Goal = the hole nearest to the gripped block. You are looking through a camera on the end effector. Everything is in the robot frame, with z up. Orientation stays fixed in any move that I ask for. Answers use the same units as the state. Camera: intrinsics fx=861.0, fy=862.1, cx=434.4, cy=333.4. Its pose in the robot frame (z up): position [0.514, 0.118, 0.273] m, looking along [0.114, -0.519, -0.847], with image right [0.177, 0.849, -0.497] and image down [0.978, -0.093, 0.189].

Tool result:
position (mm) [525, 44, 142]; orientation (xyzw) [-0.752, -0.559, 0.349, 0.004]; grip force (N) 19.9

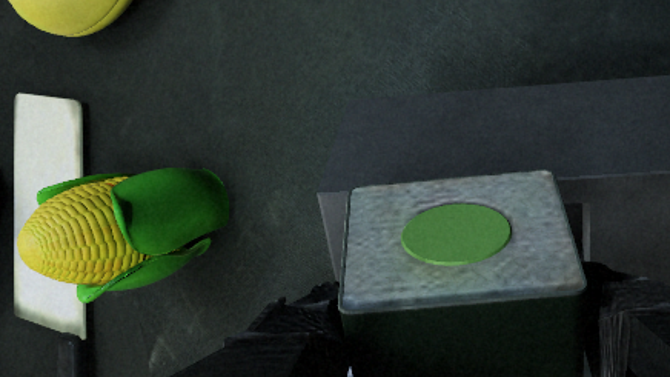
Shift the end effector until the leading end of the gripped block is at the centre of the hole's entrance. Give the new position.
[533, 40, 118]

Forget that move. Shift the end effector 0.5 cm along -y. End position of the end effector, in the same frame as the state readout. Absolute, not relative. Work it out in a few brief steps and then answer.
Now at [525, 44, 142]
Move by [0, -5, 0]
x: 525 + 0 = 525
y: 44 - 5 = 39
z: 142 + 0 = 142
Answer: [525, 39, 142]
